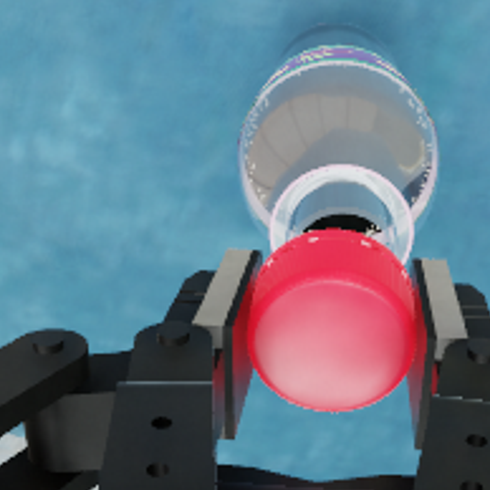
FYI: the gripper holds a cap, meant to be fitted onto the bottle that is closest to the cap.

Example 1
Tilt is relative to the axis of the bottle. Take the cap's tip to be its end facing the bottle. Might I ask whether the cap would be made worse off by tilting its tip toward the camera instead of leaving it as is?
Yes

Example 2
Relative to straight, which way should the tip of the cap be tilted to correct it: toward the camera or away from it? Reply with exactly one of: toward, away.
away

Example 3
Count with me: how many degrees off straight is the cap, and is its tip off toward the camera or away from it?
4.2 degrees, toward the camera.

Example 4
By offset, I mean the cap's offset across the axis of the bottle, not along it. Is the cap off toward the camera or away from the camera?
away from the camera

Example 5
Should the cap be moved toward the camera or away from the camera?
toward the camera

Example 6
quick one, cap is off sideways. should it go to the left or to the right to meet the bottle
to the right

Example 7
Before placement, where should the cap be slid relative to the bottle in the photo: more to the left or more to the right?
It should be slid more to the right.
